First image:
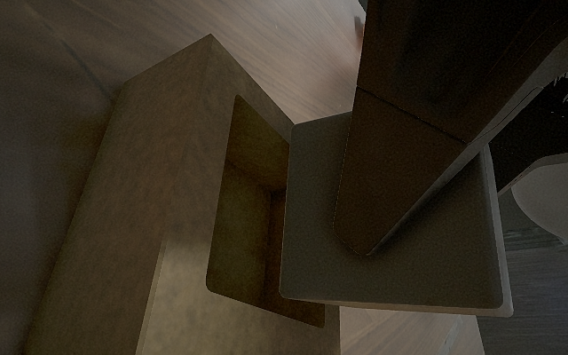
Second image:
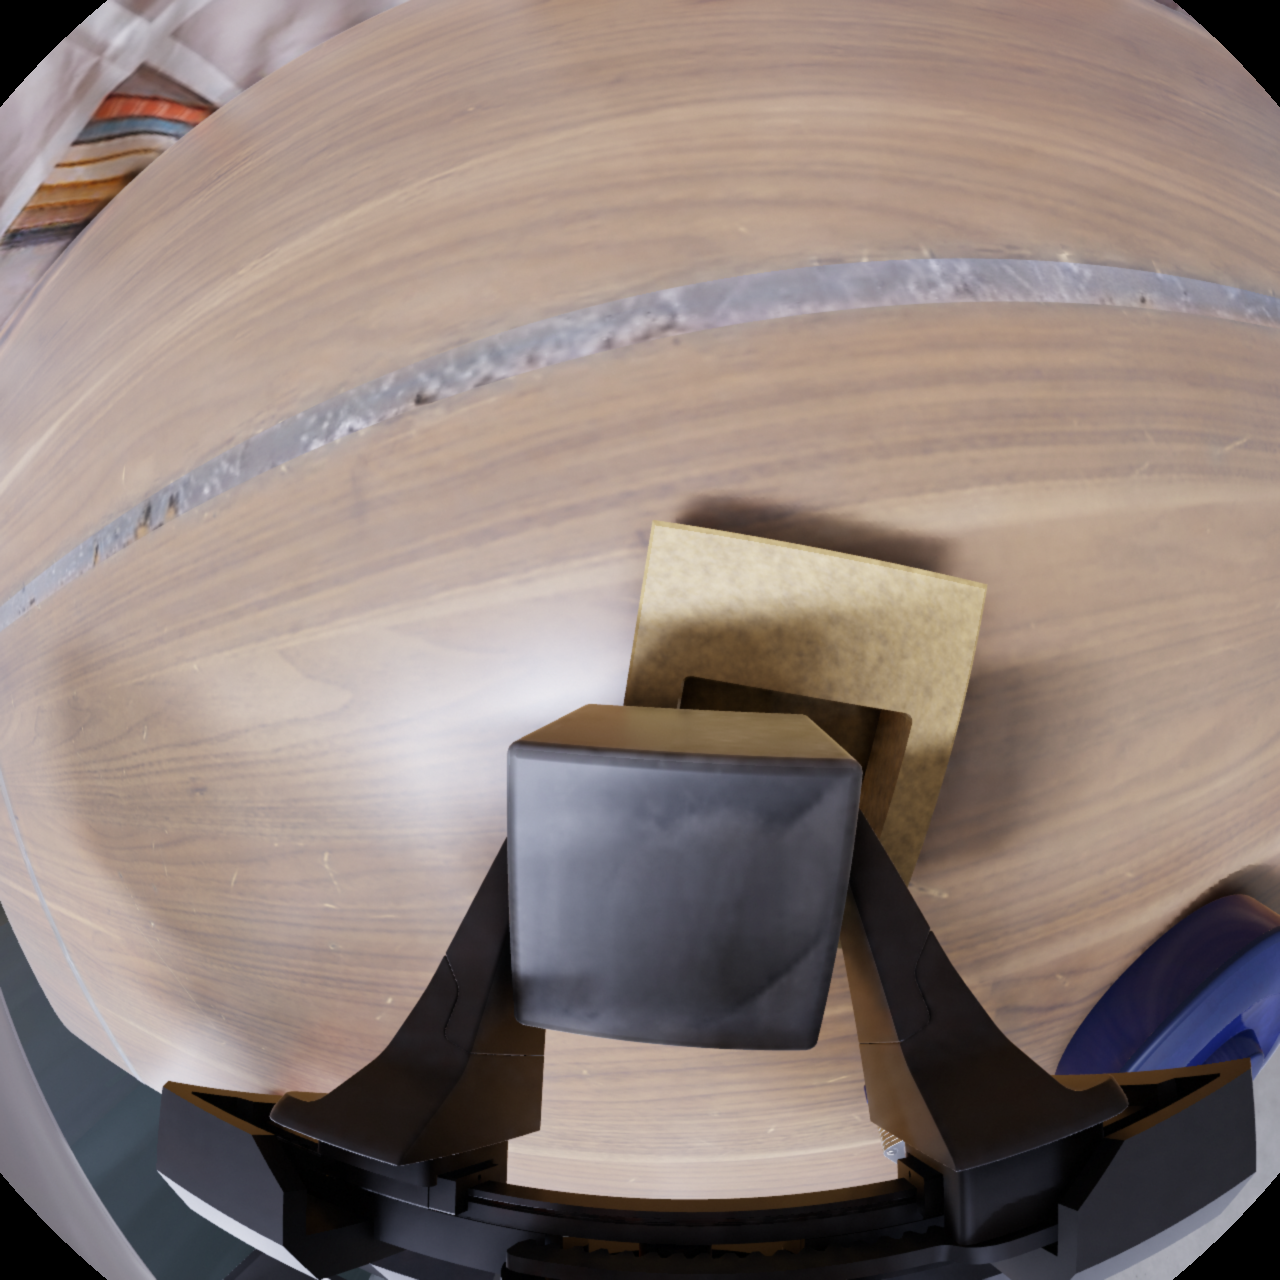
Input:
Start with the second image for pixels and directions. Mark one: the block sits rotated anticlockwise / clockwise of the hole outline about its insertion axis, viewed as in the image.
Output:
anticlockwise

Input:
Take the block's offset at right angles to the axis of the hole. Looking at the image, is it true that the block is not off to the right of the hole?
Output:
Yes

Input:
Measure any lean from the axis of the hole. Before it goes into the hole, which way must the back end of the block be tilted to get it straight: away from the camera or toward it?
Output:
The back end must be tilted 6° away from the camera.

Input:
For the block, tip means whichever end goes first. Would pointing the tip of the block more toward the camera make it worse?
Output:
No

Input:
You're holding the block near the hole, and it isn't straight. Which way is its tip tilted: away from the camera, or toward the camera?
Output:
away
